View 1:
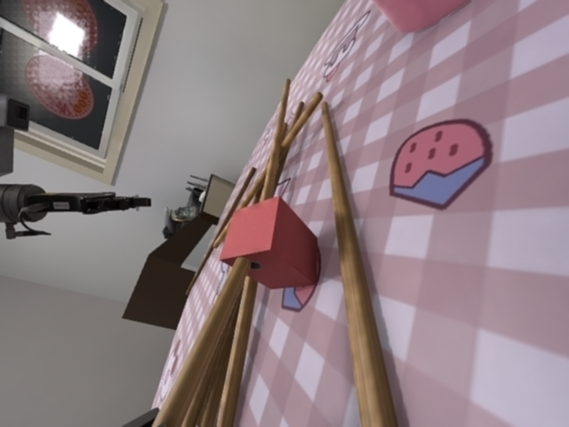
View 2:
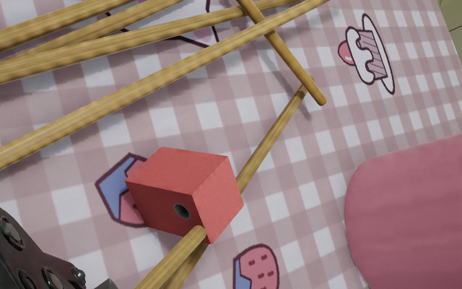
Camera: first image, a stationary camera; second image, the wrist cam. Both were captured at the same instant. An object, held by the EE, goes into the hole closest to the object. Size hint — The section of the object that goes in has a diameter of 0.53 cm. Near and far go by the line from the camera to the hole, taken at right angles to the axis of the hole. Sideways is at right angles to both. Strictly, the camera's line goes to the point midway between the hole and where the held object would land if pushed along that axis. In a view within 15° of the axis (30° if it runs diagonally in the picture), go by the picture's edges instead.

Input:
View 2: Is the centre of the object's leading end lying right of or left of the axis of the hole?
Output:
right
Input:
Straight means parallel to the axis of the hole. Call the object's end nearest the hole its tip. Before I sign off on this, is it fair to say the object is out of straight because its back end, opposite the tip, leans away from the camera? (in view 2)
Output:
No
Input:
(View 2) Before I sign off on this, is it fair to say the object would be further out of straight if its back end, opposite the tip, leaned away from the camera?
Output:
No
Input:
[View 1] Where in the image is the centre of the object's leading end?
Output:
(244, 259)
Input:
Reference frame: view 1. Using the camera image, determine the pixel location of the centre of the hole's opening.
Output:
(252, 265)
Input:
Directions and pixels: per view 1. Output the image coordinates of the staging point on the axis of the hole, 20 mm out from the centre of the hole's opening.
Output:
(240, 326)
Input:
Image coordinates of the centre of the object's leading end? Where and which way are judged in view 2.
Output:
(201, 230)
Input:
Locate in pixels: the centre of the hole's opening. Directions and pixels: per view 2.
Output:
(181, 211)
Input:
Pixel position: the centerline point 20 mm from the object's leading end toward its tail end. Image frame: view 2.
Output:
(168, 265)
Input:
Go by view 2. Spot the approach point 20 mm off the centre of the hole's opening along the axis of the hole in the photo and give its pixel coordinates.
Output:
(145, 250)
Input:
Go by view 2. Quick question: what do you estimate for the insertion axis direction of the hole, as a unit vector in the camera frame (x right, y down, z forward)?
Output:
[0.54, -0.56, 0.63]
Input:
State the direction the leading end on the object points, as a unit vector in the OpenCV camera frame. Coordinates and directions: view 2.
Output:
[0.48, -0.43, 0.77]
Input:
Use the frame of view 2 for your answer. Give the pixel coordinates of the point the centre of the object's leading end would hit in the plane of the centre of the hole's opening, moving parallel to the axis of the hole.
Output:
(205, 225)
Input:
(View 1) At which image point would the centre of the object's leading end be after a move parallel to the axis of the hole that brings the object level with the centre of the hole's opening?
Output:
(246, 253)
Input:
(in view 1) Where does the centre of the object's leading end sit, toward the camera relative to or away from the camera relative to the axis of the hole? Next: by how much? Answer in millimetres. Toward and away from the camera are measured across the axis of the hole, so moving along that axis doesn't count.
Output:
toward, 9.5 mm
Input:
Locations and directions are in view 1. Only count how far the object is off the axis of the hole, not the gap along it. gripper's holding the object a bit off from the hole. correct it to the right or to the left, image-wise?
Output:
to the right
